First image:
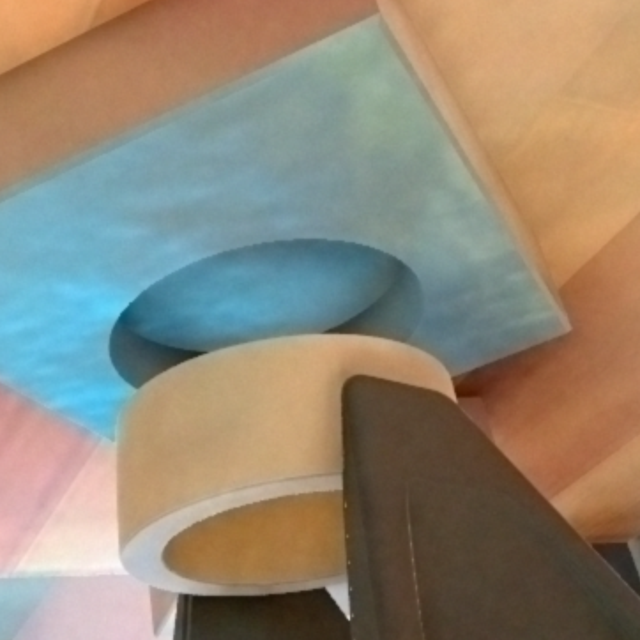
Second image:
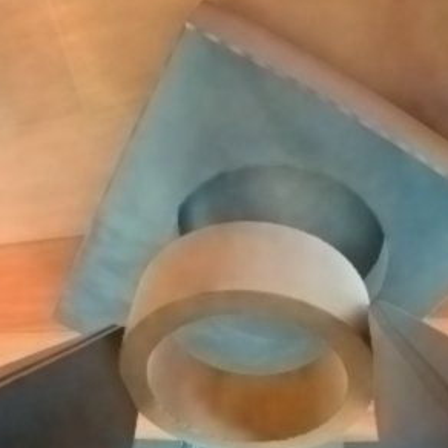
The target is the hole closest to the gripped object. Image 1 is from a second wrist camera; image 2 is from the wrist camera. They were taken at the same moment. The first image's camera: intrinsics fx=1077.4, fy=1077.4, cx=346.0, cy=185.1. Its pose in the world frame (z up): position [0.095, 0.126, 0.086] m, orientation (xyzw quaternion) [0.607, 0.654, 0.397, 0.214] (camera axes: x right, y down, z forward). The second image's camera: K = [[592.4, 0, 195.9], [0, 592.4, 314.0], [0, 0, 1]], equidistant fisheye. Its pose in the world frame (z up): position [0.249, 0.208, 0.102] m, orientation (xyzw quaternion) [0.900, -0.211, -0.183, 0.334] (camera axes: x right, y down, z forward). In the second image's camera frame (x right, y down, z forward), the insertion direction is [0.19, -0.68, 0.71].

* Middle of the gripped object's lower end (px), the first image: (287, 413)
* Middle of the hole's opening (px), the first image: (270, 332)
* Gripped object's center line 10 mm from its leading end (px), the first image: (297, 496)
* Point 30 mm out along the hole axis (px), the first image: (313, 563)
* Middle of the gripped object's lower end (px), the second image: (252, 316)
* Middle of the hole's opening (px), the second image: (276, 260)
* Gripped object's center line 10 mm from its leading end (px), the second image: (248, 361)
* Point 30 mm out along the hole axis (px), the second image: (257, 386)
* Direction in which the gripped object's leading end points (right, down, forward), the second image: [0.13, -0.70, 0.70]
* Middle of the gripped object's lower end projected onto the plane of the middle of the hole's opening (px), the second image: (260, 268)
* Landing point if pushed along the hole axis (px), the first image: (269, 318)

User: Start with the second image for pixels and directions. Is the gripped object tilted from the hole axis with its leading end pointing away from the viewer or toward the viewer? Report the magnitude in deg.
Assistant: Toward, 1°

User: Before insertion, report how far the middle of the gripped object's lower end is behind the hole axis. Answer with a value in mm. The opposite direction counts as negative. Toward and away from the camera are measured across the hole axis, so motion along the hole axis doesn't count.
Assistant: 2.3

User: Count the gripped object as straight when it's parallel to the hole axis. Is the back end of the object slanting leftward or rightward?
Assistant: It slants rightward.

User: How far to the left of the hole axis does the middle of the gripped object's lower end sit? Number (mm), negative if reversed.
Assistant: 2.6

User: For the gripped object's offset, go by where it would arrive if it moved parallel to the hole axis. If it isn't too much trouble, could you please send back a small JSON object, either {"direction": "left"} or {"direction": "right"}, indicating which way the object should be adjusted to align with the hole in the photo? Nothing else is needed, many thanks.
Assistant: {"direction": "right"}

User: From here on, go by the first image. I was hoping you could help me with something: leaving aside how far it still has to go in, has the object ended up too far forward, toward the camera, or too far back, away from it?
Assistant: forward

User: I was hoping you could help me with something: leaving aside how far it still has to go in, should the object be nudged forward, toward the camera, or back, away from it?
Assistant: back
